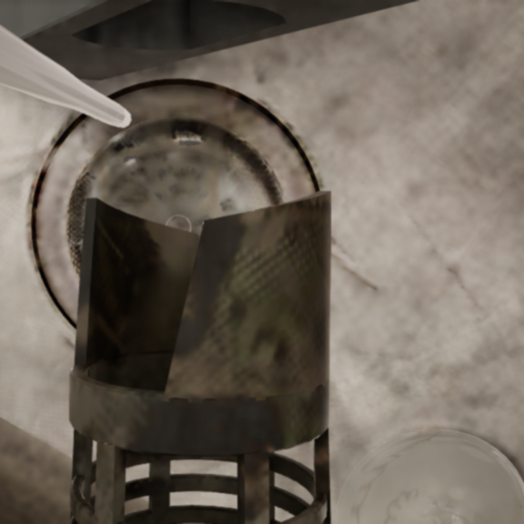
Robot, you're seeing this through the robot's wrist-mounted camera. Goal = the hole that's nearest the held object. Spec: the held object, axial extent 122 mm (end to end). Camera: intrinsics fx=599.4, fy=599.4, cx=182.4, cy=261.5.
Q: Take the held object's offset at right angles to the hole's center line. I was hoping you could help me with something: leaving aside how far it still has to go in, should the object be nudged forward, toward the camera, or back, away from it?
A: back
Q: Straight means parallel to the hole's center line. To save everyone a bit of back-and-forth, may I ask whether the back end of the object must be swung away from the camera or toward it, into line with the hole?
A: Away
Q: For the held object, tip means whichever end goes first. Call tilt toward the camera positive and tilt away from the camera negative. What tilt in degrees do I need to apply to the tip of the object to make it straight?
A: +9°
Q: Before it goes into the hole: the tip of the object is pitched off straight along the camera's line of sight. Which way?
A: Away from the lens
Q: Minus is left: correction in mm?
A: -5.1 mm
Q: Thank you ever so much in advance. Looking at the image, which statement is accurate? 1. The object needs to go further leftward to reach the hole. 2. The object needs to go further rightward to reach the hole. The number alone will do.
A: 1
